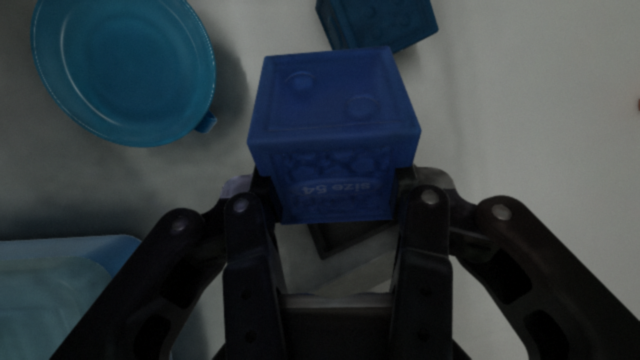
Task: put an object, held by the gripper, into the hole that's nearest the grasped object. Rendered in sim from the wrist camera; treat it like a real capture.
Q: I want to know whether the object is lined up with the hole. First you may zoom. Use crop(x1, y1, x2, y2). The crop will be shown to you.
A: crop(260, 70, 550, 360)
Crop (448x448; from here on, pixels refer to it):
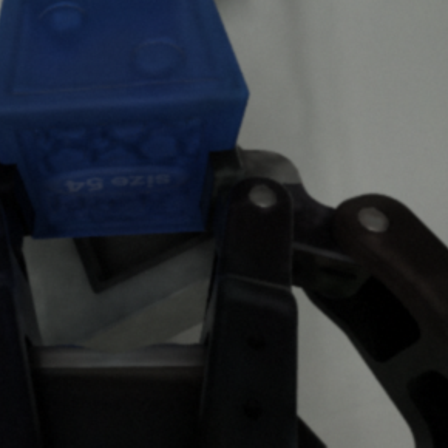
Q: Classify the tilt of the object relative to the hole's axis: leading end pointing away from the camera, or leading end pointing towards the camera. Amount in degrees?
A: away, 4°
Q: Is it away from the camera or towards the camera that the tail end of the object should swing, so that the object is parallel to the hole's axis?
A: away
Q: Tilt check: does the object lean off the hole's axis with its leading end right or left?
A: left
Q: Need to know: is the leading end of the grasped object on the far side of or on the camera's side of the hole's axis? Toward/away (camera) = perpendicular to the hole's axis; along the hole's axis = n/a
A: camera's side
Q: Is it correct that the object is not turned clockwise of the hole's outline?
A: No
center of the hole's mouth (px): (140, 188)
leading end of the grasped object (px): (115, 166)
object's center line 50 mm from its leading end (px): (107, 36)
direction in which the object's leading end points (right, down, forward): [0.08, 0.62, 0.78]
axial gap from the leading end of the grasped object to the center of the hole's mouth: 18.1 mm
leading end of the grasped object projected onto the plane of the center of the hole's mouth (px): (129, 196)
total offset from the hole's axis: 5.2 mm
